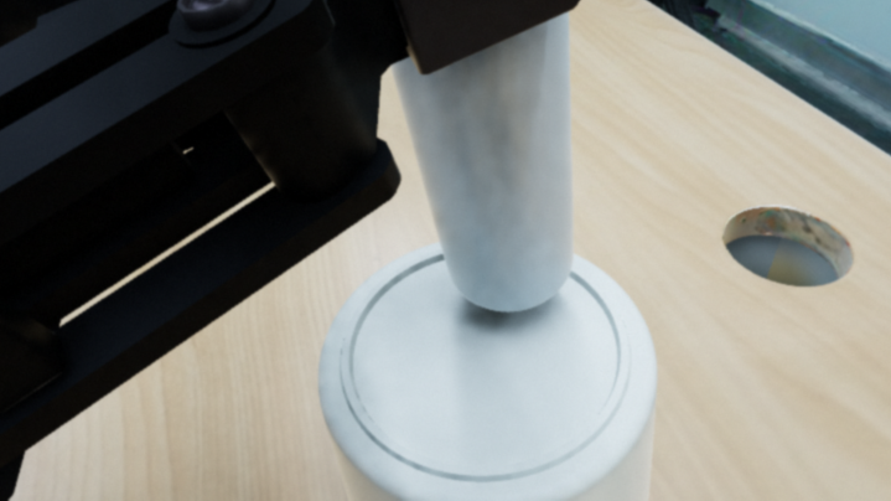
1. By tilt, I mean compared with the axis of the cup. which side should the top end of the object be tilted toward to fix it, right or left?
right
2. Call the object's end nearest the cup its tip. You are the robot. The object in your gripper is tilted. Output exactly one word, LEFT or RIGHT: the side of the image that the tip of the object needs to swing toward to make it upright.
LEFT
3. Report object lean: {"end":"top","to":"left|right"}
{"end":"top","to":"left"}
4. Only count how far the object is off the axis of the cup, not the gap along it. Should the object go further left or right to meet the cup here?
left
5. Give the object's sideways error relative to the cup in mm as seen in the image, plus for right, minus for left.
+6.4 mm
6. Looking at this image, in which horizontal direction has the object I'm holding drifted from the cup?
To the right.
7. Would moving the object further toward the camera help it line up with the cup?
Yes
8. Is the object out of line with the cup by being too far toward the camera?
No
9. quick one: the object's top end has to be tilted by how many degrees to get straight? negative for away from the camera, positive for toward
-9.3°
